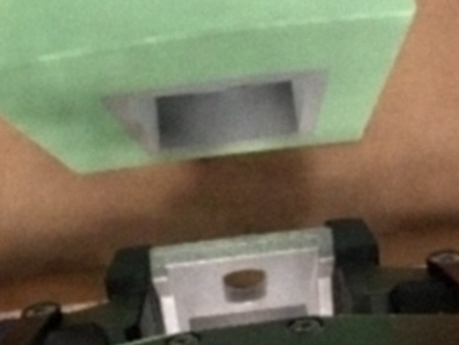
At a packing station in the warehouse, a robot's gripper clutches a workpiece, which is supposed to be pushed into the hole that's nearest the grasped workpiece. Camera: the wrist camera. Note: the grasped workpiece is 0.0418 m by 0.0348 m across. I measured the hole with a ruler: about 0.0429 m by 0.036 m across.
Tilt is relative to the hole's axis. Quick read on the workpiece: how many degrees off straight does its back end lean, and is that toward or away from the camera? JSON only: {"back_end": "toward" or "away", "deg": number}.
{"back_end": "toward", "deg": 15.4}
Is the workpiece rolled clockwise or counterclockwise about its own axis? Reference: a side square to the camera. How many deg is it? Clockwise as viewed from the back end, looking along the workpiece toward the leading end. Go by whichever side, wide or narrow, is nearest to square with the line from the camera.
0.3° clockwise
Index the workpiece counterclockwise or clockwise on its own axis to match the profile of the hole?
Counterclockwise
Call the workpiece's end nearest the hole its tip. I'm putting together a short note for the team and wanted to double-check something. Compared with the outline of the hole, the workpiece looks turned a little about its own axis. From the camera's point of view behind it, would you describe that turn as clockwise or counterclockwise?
Clockwise
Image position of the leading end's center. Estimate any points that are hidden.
(242,265)
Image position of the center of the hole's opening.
(223,118)
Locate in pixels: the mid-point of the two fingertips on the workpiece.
(244,278)
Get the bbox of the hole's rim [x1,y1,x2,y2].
[124, 77, 307, 151]
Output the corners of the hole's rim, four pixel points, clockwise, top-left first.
(124,101), (307,77), (300,134), (159,151)
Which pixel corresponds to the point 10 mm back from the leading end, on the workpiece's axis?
(247,308)
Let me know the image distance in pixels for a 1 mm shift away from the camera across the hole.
1.3
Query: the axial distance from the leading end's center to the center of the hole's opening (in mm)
32.9
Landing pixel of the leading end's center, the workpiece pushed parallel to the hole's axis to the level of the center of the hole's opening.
(226,119)
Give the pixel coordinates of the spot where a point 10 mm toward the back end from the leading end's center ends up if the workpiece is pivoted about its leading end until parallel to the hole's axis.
(247,310)
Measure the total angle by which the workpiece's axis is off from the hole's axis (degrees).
15.4
